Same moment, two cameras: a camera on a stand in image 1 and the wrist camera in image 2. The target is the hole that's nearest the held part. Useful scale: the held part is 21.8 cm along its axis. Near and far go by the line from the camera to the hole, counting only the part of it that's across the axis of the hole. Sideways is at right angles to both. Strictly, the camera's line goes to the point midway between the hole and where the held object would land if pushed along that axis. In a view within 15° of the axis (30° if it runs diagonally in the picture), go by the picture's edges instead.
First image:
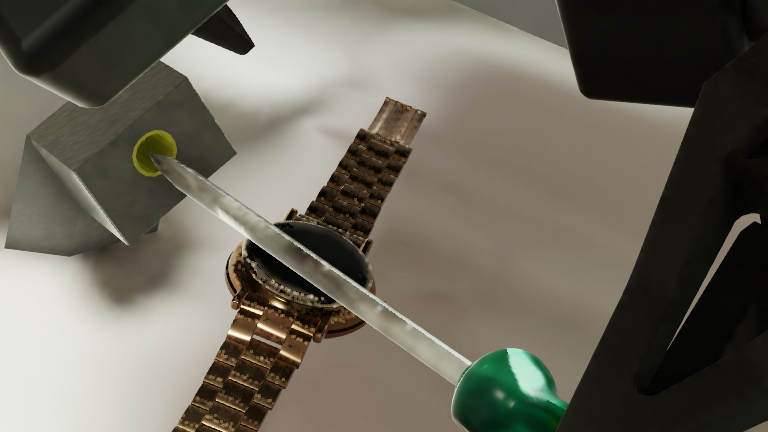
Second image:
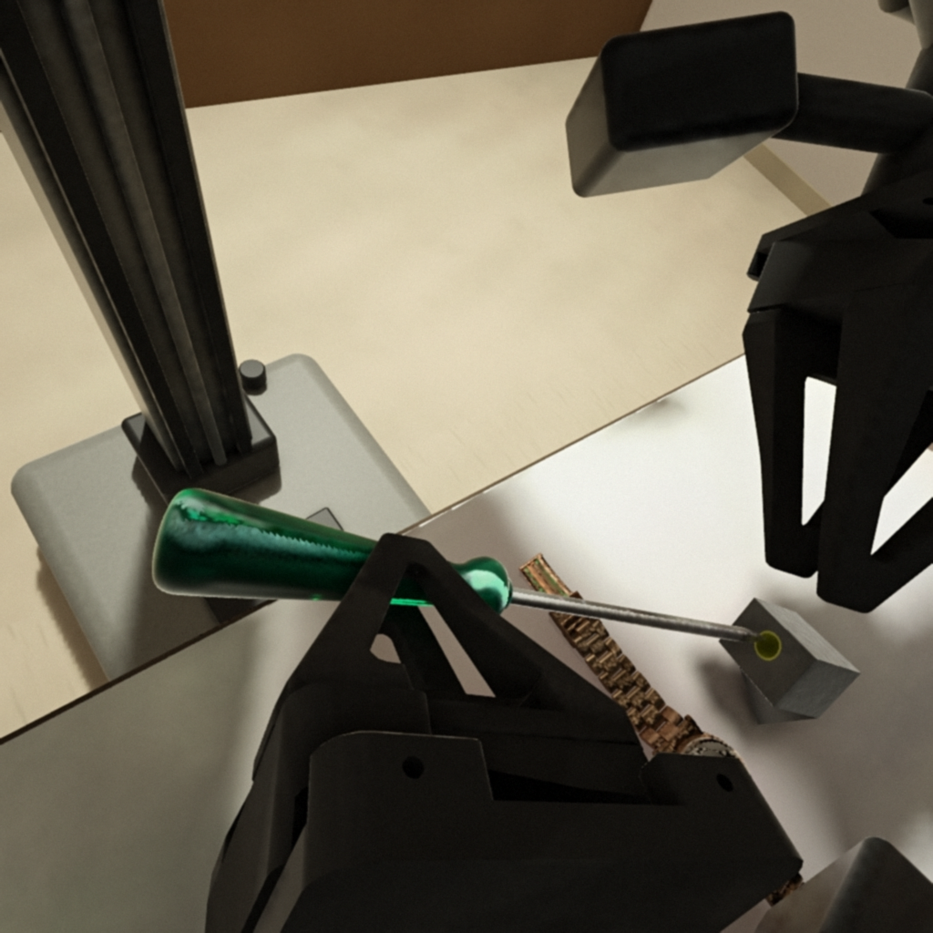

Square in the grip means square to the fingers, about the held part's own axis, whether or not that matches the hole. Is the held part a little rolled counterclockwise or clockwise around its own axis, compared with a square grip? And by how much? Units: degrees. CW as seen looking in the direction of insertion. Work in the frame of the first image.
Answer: Counterclockwise, 12 deg

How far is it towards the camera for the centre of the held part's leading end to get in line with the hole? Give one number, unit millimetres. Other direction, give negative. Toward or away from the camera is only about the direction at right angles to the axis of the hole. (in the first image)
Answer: -2.2

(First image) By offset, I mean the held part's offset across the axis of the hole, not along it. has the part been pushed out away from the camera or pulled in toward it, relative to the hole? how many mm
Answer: pulled in toward the camera, 2.2 mm

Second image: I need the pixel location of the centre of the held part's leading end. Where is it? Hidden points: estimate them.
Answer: (764, 638)

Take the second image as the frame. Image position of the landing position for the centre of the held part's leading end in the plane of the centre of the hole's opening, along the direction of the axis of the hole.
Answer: (768, 639)

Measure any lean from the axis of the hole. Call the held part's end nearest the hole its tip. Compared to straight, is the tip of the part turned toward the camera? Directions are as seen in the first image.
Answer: Yes

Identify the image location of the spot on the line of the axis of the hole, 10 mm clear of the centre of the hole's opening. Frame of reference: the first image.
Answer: (174, 166)

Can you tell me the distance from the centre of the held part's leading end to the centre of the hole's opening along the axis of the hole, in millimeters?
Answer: 1.9 mm

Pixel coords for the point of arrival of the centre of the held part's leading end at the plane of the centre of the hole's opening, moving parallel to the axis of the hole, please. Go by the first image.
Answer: (146, 151)

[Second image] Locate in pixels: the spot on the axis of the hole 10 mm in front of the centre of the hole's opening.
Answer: (750, 640)

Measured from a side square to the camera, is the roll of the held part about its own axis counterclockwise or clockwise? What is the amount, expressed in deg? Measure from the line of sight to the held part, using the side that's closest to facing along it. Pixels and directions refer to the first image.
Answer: Clockwise, 11 deg

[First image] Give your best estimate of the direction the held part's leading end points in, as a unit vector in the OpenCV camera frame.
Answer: [-0.60, -0.38, 0.70]

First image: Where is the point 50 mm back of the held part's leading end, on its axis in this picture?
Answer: (269, 237)

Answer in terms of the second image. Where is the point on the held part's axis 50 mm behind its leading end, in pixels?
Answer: (670, 622)

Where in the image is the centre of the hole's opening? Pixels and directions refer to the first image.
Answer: (154, 153)

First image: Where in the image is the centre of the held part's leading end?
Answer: (149, 154)

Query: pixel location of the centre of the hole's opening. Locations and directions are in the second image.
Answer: (767, 645)

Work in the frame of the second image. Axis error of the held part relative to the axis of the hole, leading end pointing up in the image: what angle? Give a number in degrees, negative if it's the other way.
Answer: 6

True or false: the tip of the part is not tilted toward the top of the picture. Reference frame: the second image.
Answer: False

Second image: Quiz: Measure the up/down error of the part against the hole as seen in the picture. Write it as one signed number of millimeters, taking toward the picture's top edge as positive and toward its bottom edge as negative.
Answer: +2.3 mm
